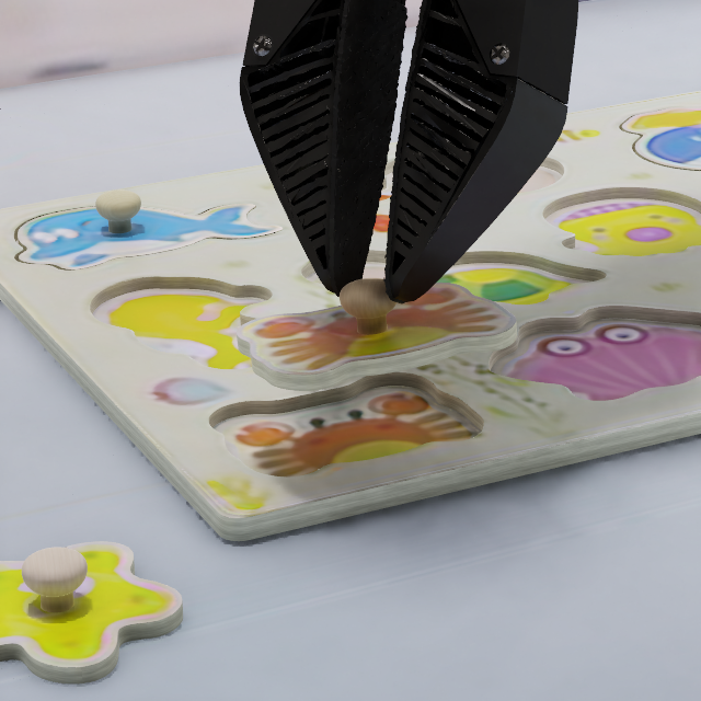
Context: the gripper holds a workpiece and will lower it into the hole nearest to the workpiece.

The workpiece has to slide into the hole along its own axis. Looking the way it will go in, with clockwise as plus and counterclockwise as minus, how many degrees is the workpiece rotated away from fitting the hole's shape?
+3°

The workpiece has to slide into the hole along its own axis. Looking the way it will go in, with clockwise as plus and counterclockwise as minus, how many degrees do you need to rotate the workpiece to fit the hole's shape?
-3°

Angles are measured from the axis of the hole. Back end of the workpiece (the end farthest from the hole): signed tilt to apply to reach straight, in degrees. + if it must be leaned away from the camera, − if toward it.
-3°

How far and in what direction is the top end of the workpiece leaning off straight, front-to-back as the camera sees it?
3° away from the camera

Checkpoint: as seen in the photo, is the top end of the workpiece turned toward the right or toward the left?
left

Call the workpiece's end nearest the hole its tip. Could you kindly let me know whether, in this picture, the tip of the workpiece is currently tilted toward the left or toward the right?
The tip is tilted toward the right.

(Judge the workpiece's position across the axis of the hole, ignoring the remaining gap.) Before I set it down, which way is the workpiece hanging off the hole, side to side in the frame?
Right

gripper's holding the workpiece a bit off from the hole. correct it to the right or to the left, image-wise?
to the left

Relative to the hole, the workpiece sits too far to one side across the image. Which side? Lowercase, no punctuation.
right

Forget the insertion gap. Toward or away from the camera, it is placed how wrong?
Too much toward the camera

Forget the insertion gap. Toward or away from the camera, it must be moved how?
Away from the camera

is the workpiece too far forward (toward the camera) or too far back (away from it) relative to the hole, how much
too far forward, 13.6 mm
